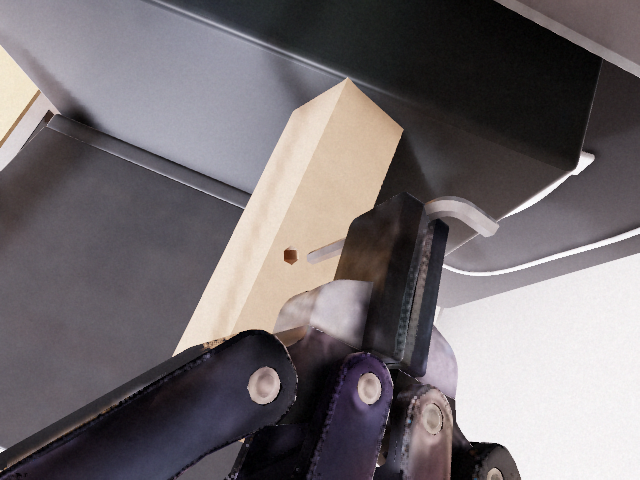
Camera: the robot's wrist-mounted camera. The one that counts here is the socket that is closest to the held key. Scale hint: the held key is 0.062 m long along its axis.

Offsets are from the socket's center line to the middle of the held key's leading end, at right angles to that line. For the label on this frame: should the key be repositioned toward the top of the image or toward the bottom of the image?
Top
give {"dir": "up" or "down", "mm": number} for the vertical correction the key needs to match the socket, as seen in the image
{"dir": "up", "mm": 1.2}
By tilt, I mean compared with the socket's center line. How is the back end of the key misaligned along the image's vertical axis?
Tilted up
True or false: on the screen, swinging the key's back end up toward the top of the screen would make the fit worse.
True
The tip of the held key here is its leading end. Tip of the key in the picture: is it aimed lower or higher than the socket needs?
lower
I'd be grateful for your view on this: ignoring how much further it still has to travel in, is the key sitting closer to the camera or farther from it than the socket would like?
closer
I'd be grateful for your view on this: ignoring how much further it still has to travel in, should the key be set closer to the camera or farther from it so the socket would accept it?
farther
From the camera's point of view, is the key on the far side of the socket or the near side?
The near side
